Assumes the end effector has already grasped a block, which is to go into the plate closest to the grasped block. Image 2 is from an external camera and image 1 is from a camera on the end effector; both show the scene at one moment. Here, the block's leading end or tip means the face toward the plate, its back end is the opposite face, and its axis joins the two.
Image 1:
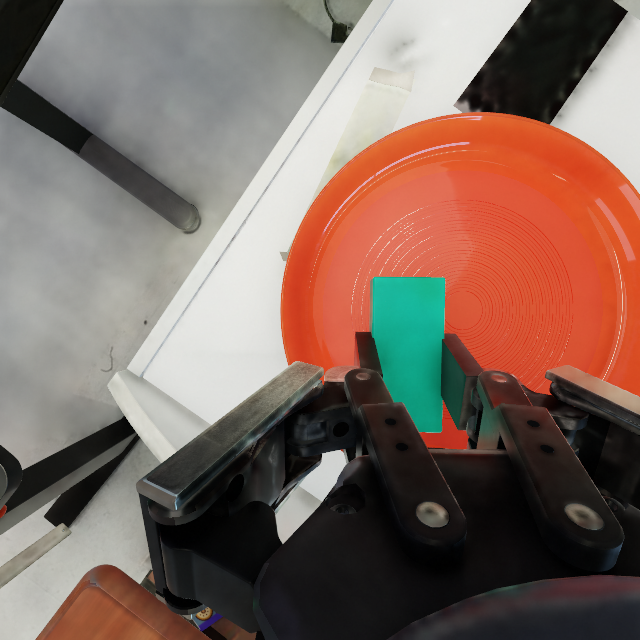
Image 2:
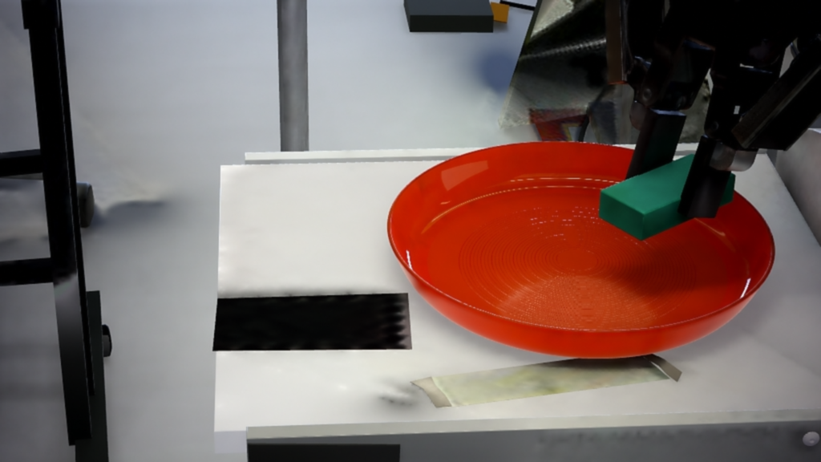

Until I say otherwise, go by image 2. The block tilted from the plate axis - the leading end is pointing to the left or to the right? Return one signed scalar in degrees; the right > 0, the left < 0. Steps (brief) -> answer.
Leading end at [666, 209]
10 mm back along its center line: [667, 190]
If it were straight, that would be at [667, 190]
The difference has a component of 0.0 px to the left
At about 2.2 px/mm, that's 0.0 / 2.2 = 0.0 mm
Its back end leans asin(0.0 / 10) = 0° that way
Final answer: 0

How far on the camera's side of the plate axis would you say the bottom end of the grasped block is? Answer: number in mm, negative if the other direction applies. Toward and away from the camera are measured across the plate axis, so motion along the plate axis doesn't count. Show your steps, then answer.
Image 2: leading end at [666, 209], plate at [580, 230]
Image 1: leading end at [401, 351], plate at [472, 311]
Let g be the gap along the axis, d the offset away from image 2's camera, and s the offset to the right in image 2
s ≈ 38.7 mm
In image 2 it looks 12.3 mm out along the axis: 0.87 g + 0.49 d - 0.01 s = 12.3
In image 1 it looks 17.0 mm across the axis (down is positive): 0.74 d + 0.67 s = 17.0
Solving: g = 21.4 mm, d = -12.1 mm
Final answer: 12.1

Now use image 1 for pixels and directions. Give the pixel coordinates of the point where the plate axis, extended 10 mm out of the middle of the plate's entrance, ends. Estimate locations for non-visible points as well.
[480, 311]

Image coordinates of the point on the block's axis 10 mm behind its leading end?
[406, 353]

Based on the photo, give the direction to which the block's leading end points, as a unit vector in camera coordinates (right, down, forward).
[0.03, -0.02, 1.00]

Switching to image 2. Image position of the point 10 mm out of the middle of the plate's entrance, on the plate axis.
[582, 212]

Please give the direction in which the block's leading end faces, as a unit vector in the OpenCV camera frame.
[-0.01, 0.87, 0.50]

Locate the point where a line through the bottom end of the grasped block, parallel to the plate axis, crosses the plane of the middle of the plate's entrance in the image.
[662, 250]

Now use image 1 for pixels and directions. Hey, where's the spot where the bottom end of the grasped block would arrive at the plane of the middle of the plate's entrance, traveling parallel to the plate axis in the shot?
[393, 346]

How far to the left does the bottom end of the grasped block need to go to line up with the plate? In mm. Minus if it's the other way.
-37.0

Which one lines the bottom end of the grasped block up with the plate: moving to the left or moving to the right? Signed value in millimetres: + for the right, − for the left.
37.0
